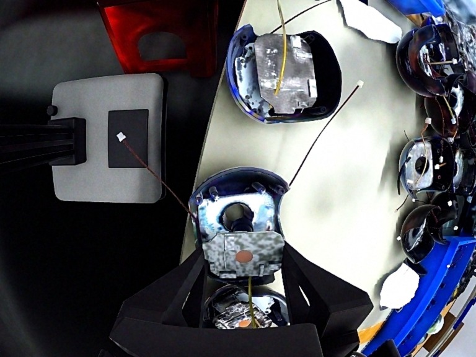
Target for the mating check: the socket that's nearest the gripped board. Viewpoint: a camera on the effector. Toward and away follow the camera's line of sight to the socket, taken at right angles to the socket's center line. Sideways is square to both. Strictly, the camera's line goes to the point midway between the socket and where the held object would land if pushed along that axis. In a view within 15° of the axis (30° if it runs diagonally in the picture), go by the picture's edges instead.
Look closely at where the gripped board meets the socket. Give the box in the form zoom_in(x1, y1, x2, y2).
zoom_in(190, 190, 290, 290)
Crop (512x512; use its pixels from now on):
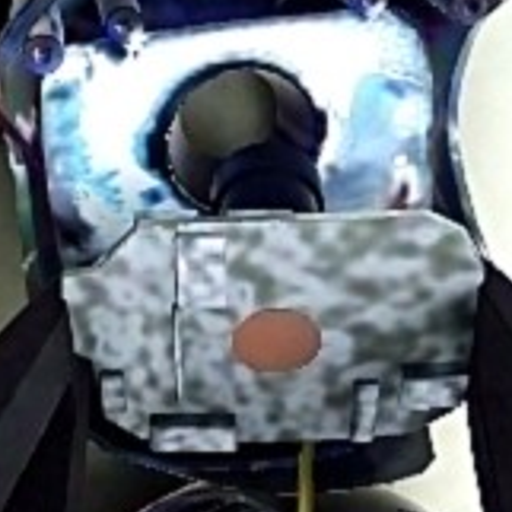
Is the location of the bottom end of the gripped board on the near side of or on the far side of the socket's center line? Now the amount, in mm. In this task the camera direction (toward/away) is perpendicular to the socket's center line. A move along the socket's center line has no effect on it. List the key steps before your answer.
Leading end at (266, 185), socket at (245, 144)
Gap along the axis ≈ 4.4 mm
Pushed straight in, it lands at (260, 173)
Its miss has a component of 33.0 px to the far side
Scale that way ≈ 5.95 px/mm
Offset = 33.0 / 5.95 = 5.5 mm
So: 5.5 mm to the far side
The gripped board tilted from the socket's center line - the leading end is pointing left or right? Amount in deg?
14 degrees right
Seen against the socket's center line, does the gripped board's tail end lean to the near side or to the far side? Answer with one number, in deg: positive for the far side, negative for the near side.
+6
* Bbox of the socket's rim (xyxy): [167, 68, 322, 215]
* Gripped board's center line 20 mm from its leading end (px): (272, 272)
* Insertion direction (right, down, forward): [-0.20, -0.20, 0.96]
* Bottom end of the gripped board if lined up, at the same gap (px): (251, 155)
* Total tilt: 15 degrees
